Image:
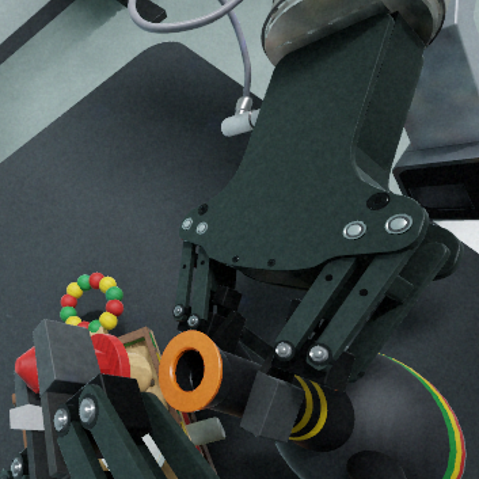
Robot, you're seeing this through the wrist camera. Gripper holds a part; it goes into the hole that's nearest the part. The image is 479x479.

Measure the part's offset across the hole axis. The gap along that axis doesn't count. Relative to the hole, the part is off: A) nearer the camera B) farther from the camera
B

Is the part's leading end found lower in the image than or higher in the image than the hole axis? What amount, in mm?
lower, 6 mm

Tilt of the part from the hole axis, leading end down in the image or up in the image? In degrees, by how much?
up, 9°

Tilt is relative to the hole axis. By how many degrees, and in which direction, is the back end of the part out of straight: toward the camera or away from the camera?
5°, toward the camera

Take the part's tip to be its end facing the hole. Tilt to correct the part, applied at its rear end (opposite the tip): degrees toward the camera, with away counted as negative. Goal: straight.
-5°

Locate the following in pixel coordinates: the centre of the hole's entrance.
(186, 369)

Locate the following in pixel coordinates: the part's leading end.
(138, 374)

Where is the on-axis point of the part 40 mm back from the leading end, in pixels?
(34, 367)

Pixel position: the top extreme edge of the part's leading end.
(141, 354)

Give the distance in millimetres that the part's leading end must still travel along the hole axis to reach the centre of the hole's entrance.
15 mm

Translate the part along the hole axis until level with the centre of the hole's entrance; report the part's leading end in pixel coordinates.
(171, 384)

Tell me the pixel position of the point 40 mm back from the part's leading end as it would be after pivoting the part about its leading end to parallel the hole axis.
(34, 343)
